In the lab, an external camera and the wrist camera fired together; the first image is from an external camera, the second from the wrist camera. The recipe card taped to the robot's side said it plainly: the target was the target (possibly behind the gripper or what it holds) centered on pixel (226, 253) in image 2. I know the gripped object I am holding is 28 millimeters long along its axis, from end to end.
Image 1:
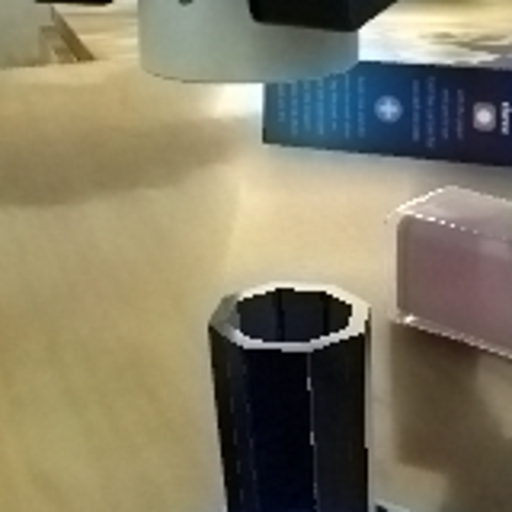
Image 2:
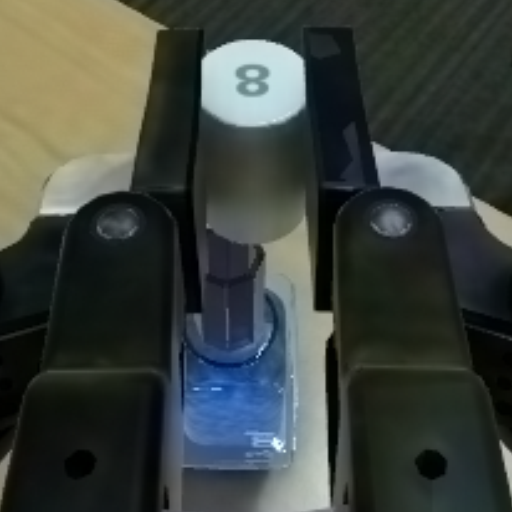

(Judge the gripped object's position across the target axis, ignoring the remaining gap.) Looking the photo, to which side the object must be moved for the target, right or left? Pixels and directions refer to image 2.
Left
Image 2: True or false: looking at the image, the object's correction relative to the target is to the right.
False
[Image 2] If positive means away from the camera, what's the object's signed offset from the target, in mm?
-2 mm
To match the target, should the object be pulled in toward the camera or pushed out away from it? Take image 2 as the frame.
Pushed out
